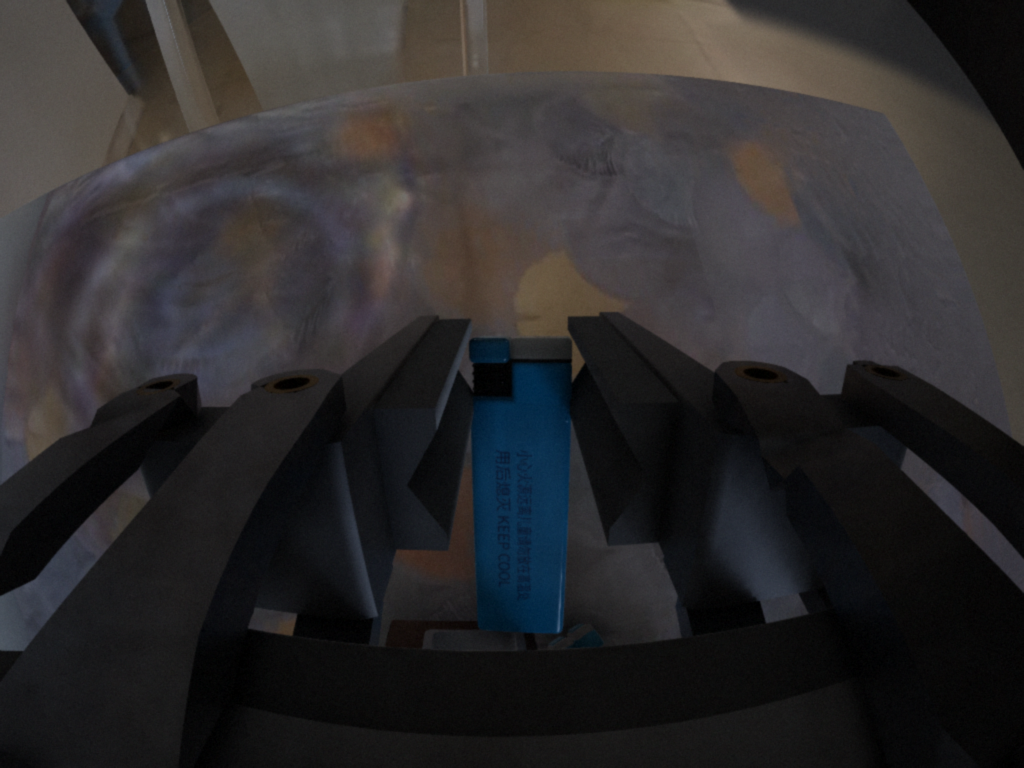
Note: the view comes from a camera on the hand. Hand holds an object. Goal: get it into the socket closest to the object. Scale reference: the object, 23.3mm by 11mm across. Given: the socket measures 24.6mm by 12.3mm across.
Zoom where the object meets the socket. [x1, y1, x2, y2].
[310, 280, 770, 740]
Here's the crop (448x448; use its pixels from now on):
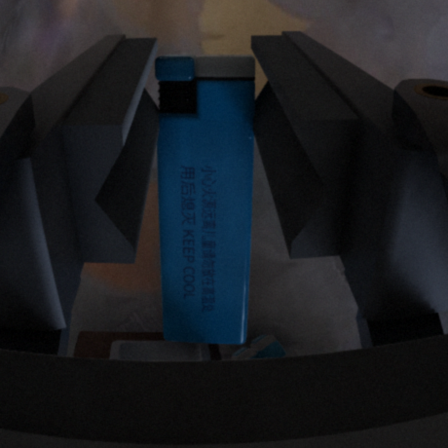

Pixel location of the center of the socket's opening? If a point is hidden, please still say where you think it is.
(159, 354)

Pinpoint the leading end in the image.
(205, 334)

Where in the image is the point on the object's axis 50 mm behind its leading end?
(206, 171)

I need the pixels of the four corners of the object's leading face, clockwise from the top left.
(168, 321), (245, 324), (246, 346), (162, 342)

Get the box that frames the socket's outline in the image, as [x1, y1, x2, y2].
[117, 341, 202, 366]

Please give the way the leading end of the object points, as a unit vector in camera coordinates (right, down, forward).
[0.00, 0.99, 0.15]

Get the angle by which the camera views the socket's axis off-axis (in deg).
53°

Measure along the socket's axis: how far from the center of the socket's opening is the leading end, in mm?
8.4 mm

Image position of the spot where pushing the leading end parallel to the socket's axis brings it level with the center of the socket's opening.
(205, 356)

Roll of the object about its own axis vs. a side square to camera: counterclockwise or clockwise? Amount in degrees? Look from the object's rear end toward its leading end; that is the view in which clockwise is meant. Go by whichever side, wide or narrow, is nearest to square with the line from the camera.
clockwise, 4°

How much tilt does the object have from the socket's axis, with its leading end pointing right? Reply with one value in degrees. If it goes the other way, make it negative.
1

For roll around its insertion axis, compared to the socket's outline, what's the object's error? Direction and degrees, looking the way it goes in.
Clockwise 9°

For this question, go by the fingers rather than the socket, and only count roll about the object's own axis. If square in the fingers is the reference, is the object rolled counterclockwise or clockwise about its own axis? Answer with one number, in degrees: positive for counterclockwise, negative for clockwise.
-5

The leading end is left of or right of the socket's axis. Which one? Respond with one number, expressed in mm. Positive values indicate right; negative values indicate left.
13.4

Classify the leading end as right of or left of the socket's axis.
right

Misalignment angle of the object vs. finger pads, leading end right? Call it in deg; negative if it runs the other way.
-1

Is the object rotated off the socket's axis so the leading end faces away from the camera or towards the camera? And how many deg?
away, 3°
